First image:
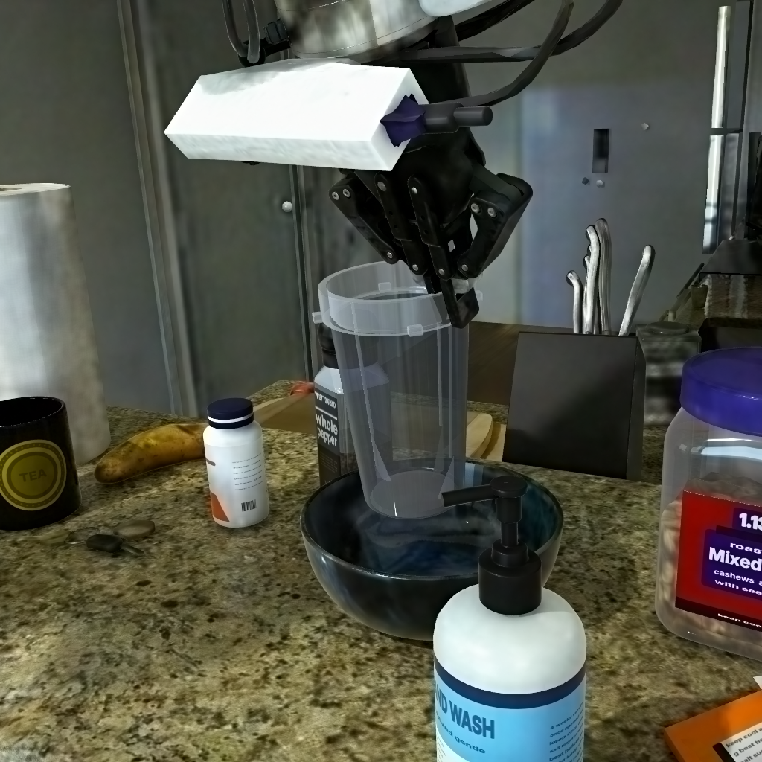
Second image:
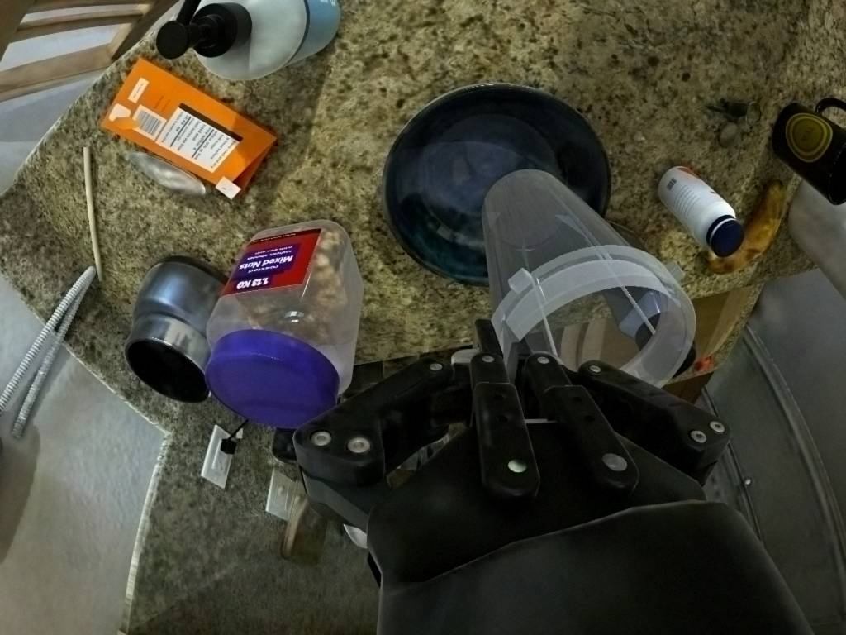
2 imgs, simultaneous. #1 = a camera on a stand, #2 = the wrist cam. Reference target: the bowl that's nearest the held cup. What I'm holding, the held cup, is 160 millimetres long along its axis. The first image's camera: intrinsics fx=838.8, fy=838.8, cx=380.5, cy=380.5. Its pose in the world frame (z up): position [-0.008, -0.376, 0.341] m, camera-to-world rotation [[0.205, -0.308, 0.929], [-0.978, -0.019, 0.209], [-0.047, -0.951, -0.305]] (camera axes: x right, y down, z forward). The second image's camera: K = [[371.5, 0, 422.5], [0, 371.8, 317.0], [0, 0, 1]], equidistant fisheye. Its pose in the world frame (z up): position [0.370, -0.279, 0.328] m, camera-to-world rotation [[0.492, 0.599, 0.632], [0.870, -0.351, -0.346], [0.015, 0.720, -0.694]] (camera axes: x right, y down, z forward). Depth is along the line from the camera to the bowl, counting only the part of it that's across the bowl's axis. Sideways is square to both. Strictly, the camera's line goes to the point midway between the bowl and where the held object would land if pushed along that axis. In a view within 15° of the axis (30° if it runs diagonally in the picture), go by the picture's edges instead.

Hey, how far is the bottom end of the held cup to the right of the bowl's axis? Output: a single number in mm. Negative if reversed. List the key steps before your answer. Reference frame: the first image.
Leading end at [414, 494], bowl at [429, 509]
Gap along the axis ≈ 3.8 mm
Pushed straight in, it lands at [414, 498]
Its miss has a component of 14.4 px left
Scale that way ≈ 1.41 px/mm
Offset = 14.4 / 1.41 = 10.2 mm
=> -10.2
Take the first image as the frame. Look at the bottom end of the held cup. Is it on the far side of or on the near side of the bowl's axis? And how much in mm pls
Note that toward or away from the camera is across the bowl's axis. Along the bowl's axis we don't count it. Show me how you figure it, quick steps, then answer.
The first image: leading end at [414, 494], bowl at [429, 509]
The second image: leading end at [526, 211], bowl at [502, 199]
Let g be the gap along the axis, d the offset away from the first image's camera, and s the offset to the right in the first image
s ≈ -10.2 mm
In the first image it looks 11.5 mm out along the axis: 0.89 g + 0.45 d = 11.5
In the second image it looks 15.1 mm out along the axis: 0.5 g + 0.84 d + 0.2 s = 15.1
Solving: g = 3.7 mm, d = 18.2 mm
=> Far side, 18.2 mm
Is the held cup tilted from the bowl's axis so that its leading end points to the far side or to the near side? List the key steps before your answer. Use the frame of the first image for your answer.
If it were straight, the held cup would be seen about 64° from end-on
It's seen about 60° from end-on
Its rear end leans 64 - 60 = 4° to the near side, so its leading end points to the far side
=> Far side
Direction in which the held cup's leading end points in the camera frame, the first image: [0.09, 0.92, 0.38]
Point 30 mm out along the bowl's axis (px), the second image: [510, 219]
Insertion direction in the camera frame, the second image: [-0.01, -0.72, 0.69]
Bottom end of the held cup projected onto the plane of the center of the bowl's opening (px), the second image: [525, 208]
